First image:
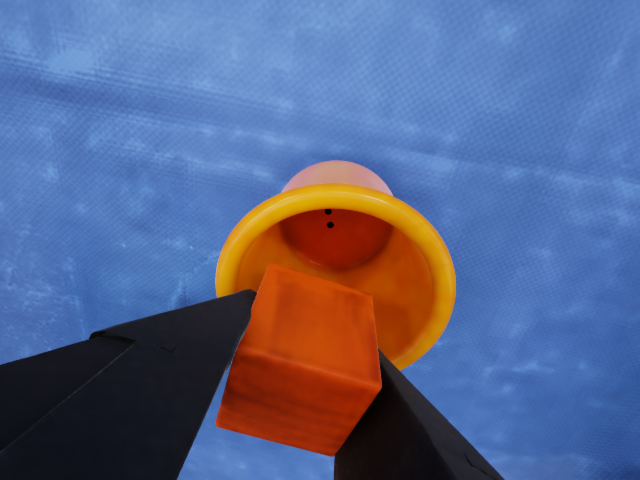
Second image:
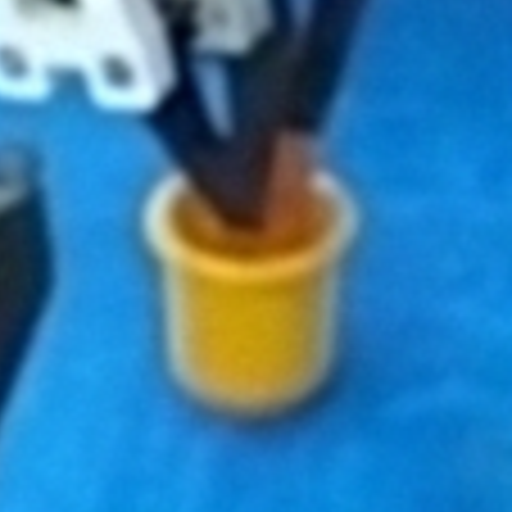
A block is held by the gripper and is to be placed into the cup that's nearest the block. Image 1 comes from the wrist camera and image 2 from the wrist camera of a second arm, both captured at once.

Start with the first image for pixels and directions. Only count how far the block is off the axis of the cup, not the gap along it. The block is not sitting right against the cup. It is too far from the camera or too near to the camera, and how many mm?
Too far from the camera, by 3.3 mm.
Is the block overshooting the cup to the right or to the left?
left
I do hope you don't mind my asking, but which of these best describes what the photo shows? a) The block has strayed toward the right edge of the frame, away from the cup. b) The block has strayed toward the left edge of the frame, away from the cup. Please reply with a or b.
b
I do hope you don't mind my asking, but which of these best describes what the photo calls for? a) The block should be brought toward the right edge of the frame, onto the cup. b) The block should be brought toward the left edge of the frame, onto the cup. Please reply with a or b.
a
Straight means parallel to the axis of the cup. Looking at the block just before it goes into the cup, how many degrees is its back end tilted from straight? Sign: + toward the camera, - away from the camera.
-4°
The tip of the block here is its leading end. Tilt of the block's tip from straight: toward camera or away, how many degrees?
Toward, 4°
